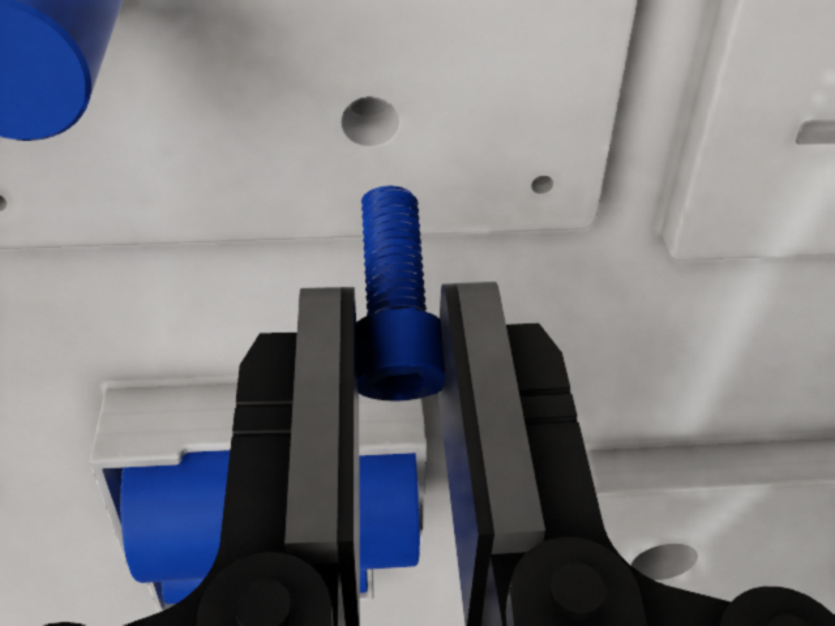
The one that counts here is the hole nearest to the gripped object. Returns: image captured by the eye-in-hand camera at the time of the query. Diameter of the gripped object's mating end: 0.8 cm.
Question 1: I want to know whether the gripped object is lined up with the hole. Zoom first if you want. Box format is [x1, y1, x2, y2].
[160, 100, 590, 530]
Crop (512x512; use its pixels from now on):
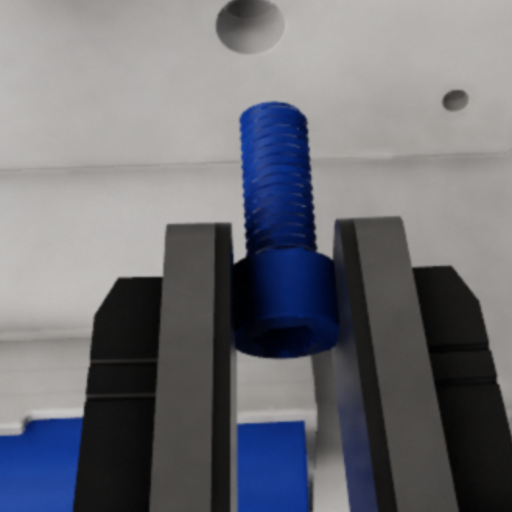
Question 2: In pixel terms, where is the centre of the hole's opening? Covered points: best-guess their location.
(250, 26)
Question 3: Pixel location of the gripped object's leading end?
(273, 119)
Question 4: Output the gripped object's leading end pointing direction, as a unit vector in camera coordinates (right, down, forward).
[-0.07, -0.89, 0.44]
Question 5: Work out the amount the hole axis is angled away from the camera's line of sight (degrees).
32
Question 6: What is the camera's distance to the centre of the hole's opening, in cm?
15.2 cm
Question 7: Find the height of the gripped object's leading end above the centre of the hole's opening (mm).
20.7
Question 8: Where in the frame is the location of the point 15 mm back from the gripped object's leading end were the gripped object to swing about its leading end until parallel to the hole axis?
(280, 201)
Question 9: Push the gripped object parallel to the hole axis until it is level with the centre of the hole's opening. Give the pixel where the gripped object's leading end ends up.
(264, 25)
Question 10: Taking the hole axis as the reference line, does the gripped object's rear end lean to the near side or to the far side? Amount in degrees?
20 degrees to the far side
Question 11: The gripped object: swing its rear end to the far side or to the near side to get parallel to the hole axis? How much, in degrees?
20 degrees to the near side
